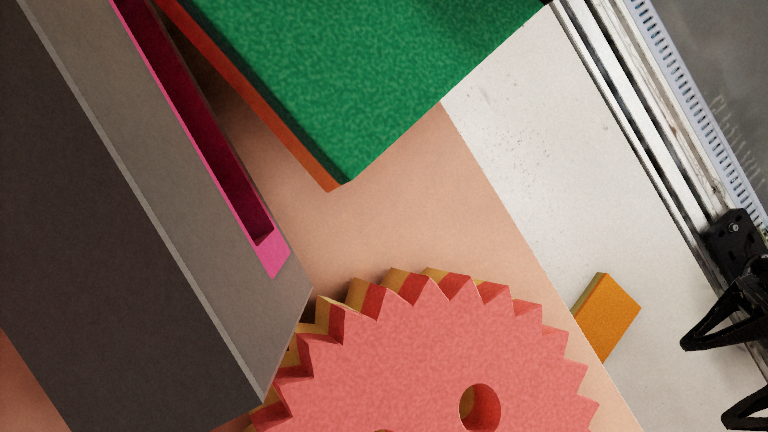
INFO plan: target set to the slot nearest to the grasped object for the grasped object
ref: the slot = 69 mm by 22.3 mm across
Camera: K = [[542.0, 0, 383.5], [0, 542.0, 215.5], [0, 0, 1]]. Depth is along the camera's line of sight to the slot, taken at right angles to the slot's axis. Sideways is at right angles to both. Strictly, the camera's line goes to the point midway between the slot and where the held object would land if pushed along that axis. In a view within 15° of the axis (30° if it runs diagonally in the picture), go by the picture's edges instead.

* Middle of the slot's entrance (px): [194, 112]
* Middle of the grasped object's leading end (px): [240, 82]
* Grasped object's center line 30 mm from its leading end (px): [331, 14]
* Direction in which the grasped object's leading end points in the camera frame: [-0.68, 0.65, -0.33]
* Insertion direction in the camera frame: [-0.88, 0.47, 0.07]
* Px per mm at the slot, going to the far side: 1.1
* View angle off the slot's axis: 74 deg
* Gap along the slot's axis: 13.3 mm
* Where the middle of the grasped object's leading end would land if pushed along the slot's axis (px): [192, 109]
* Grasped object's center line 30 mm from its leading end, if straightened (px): [352, 19]
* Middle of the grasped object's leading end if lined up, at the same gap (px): [242, 85]

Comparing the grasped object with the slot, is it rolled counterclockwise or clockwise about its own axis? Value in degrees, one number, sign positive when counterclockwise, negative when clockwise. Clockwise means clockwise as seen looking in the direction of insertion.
-1

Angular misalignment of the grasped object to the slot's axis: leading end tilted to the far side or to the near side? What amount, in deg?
Near side, 28 deg

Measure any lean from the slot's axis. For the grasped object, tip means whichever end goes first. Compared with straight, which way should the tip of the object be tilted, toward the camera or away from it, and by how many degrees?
Away from the camera, 28°

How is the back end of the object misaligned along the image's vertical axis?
Tilted up
